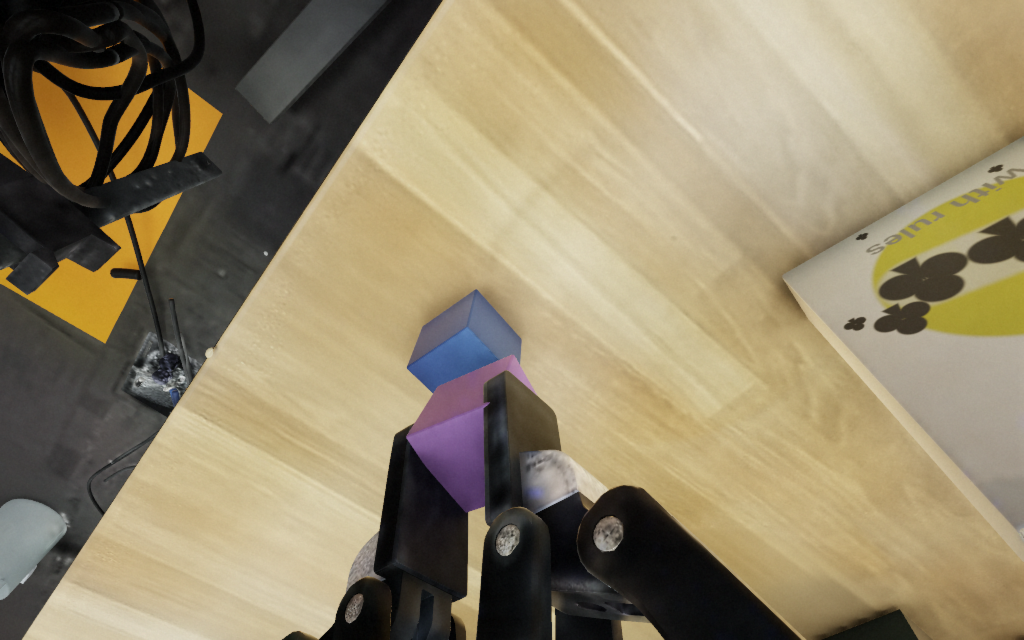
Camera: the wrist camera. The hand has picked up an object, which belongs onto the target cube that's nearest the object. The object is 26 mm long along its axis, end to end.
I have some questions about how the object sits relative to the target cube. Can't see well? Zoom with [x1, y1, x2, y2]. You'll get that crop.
[350, 220, 650, 520]
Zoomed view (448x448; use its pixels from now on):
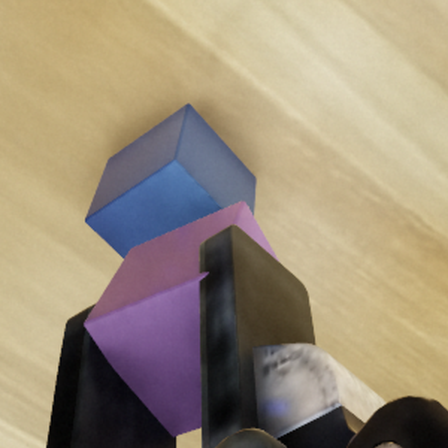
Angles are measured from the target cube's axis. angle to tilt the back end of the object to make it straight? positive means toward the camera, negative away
-7.0°
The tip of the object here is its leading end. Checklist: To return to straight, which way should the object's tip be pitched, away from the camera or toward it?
The tip should be pitched 7.0° toward the camera.
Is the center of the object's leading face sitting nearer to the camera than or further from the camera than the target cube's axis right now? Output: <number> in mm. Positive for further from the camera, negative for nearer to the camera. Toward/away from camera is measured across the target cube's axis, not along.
-3
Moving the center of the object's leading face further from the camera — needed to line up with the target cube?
yes
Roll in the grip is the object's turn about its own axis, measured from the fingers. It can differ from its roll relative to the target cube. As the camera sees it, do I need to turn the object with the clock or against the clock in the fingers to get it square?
against
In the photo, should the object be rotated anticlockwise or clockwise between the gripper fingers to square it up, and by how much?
It should be rotated 7.7° anticlockwise between the fingers.
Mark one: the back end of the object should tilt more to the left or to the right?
right
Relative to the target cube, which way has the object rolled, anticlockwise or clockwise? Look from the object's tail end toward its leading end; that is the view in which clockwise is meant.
clockwise
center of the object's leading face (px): x=218, y=278
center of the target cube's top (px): x=168, y=232
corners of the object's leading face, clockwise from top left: x=129, y=247, x=244, y=198, x=308, y=310, x=195, y=351
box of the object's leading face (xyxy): [129, 198, 308, 351]
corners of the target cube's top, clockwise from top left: x=81, y=221, x=175, y=158, x=254, y=243, x=162, y=298
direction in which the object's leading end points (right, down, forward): [0.17, -0.37, 0.91]
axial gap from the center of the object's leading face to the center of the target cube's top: 16 mm
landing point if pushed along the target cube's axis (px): x=224, y=230
